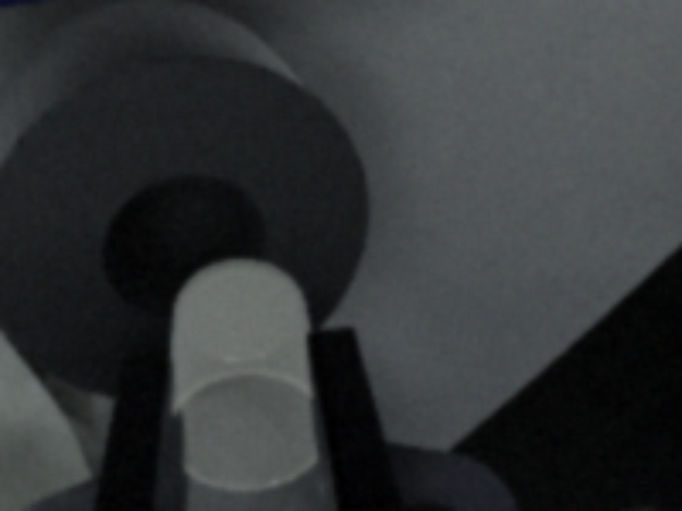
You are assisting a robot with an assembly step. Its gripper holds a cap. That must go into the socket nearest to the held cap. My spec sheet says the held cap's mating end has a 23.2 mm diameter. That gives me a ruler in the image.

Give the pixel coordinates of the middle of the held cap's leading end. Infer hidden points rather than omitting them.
x=239, y=311
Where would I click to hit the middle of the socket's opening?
x=185, y=249
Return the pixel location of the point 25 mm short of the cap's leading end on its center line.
x=246, y=413
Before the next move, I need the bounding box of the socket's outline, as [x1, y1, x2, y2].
[102, 174, 264, 317]
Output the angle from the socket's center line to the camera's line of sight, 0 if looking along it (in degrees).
32 deg
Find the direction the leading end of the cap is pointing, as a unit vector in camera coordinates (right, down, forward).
[-0.04, -0.51, 0.86]
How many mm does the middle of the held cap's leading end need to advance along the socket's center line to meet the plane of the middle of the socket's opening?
5.4 mm
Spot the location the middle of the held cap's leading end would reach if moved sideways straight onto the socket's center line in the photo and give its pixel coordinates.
x=192, y=266
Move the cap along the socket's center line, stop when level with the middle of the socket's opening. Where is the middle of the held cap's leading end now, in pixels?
x=232, y=294
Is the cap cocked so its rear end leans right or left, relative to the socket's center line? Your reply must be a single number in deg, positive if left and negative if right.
12
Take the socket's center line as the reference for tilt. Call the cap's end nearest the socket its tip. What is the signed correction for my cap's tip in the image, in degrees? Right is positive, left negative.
-12°
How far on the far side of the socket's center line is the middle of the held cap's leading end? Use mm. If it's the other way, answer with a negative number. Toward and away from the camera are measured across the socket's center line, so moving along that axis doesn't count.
12.6
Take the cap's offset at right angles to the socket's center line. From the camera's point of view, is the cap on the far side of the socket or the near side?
The far side
